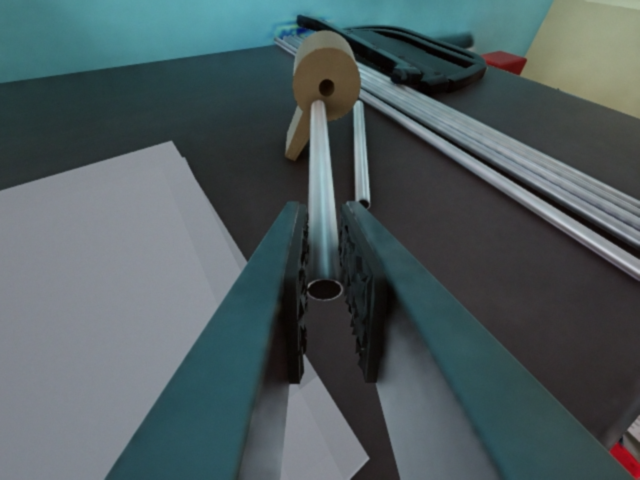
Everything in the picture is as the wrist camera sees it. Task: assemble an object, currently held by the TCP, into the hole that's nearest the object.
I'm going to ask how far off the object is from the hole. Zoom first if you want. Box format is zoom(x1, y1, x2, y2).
zoom(260, 60, 360, 160)
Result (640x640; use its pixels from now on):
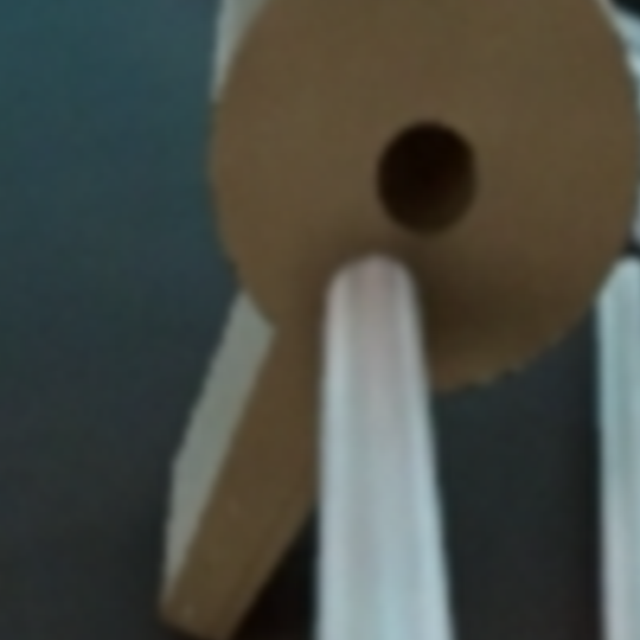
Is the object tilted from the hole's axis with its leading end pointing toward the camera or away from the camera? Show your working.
If it were straight, the object would be seen about 23° from end-on
It's seen about 17° from end-on
Its back end leans 23 - 17 = 6° toward the camera, so its leading end points away from the camera
Answer: away
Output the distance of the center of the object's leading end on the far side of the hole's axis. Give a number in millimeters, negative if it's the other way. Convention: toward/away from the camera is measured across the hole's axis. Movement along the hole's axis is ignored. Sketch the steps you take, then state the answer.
Leading end at (372, 304), hole at (427, 179)
Gap along the axis ≈ 3.4 mm
Pushed straight in, it lands at (371, 292)
Its miss has a component of 106.0 px away from the camera
Scale that way ≈ 8.65 px/mm
Offset = 106.0 / 8.65 = 12.3 mm
Answer: 12.3
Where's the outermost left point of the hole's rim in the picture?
(375, 185)
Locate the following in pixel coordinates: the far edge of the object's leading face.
(377, 353)
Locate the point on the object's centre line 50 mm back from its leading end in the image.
(378, 463)
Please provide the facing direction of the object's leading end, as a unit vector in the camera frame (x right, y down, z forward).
[-0.02, -0.69, 0.72]
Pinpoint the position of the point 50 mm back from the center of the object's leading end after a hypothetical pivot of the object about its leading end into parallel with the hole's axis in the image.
(385, 516)
